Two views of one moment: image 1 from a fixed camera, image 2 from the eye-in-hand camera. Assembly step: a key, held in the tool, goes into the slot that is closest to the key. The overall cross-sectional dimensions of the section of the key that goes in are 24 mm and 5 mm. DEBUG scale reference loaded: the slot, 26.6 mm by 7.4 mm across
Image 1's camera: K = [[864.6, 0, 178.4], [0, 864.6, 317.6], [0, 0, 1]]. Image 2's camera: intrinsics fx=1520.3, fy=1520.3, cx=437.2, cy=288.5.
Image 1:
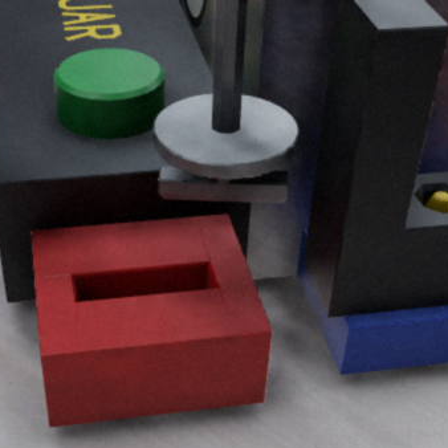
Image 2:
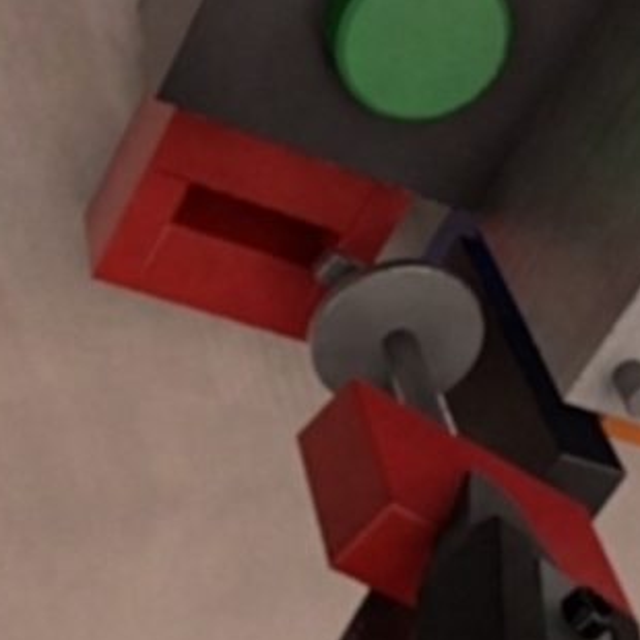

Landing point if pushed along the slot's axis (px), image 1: (219, 258)
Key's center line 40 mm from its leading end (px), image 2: (439, 452)
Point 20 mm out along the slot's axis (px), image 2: (279, 301)
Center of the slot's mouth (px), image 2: (259, 229)
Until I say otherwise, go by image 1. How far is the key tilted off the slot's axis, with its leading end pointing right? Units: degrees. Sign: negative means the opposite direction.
0.5
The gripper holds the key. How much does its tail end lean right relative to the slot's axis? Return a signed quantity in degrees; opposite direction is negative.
-0.5
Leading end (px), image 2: (377, 285)
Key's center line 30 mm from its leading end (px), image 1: (229, 45)
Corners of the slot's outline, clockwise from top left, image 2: (191, 182), (344, 235), (322, 272), (170, 222)
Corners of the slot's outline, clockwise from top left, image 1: (73, 275), (209, 262), (216, 286), (76, 300)
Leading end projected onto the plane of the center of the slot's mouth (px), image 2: (358, 234)
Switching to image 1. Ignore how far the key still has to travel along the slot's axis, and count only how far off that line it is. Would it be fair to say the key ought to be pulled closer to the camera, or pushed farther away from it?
pulled
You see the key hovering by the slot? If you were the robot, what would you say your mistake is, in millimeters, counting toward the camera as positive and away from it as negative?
-8 mm
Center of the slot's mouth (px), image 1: (144, 280)
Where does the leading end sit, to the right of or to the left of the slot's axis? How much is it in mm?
Right, 15 mm
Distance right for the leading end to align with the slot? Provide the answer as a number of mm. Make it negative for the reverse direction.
-15
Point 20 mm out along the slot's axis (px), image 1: (143, 193)
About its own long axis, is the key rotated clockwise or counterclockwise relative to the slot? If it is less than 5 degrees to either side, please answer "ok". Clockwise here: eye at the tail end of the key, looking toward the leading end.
Clockwise
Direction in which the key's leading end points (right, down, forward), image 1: [-0.01, 0.75, 0.66]
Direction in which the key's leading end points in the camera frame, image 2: [-0.24, -0.56, 0.79]
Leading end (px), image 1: (222, 197)
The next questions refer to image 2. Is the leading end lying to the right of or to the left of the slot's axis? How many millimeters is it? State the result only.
Right, 15 mm
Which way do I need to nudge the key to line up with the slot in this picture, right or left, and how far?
Left, 15 mm
